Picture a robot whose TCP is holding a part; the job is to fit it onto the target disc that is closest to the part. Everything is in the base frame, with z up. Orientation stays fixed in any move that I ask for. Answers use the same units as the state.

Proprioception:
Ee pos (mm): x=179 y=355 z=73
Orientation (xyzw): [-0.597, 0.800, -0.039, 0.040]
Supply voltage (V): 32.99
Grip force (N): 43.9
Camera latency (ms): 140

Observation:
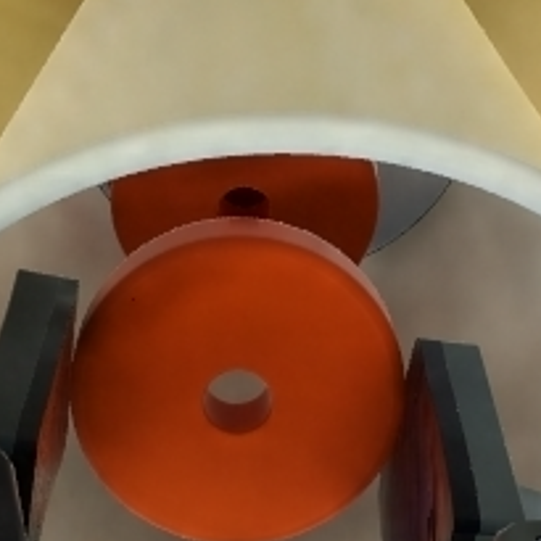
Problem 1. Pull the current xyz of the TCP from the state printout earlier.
x=179 y=355 z=73

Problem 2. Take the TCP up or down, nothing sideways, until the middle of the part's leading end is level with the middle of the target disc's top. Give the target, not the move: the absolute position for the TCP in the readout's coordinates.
x=179 y=355 z=33

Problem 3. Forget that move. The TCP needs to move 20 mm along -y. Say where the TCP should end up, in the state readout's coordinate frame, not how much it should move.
x=179 y=335 z=73
